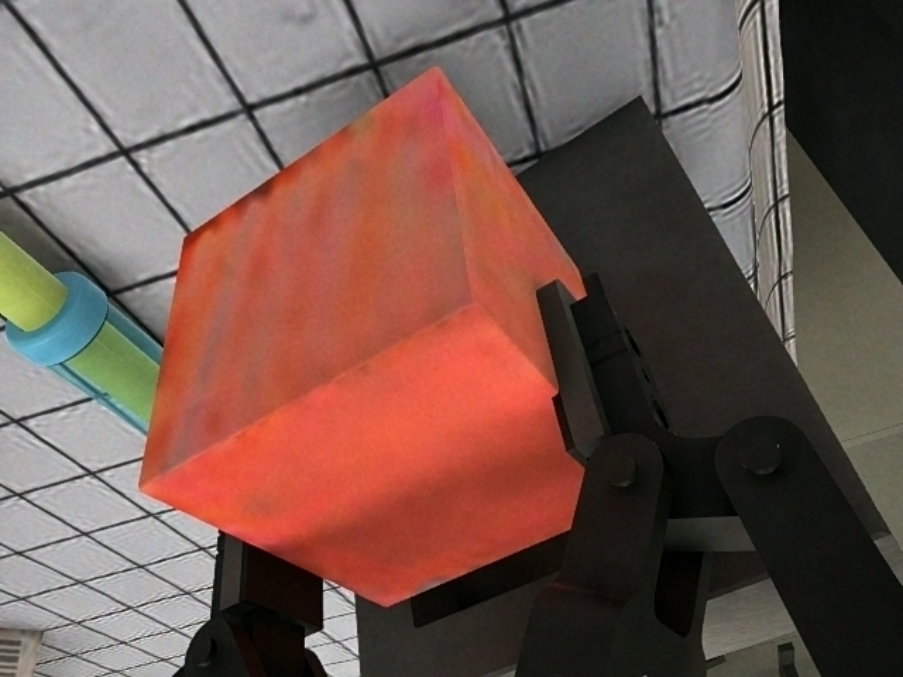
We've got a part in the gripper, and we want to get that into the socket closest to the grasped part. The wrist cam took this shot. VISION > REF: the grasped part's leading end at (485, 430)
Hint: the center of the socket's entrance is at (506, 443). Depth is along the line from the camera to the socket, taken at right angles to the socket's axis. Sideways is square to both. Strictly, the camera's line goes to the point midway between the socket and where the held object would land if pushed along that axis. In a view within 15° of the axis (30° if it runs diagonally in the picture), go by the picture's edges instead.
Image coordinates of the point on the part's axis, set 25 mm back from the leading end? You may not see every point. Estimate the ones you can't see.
(428, 381)

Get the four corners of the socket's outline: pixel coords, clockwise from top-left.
(380, 393), (595, 271), (692, 517), (407, 633)

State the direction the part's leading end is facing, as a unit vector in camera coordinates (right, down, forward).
[0.54, 0.53, 0.65]

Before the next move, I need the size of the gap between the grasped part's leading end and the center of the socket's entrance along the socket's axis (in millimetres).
9.5

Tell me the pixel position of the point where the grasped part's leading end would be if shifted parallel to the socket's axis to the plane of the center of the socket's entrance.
(504, 444)

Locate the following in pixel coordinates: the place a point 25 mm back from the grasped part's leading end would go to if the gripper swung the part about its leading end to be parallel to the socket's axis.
(425, 389)

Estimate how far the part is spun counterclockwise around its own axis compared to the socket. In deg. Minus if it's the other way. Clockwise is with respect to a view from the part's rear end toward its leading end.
1

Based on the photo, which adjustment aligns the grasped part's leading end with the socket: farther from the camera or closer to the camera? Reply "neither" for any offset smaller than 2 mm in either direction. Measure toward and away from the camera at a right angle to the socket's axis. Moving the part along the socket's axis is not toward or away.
neither

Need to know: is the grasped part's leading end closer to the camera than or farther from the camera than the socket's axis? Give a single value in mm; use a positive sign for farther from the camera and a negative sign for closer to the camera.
0.1

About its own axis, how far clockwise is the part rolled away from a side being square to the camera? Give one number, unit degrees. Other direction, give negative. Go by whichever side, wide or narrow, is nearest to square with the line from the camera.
30

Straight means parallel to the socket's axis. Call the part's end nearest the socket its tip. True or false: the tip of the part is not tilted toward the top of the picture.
True

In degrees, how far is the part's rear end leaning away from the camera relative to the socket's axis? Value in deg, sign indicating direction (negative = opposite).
2

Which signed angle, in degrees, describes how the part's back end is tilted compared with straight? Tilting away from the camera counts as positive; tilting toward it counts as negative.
+2°
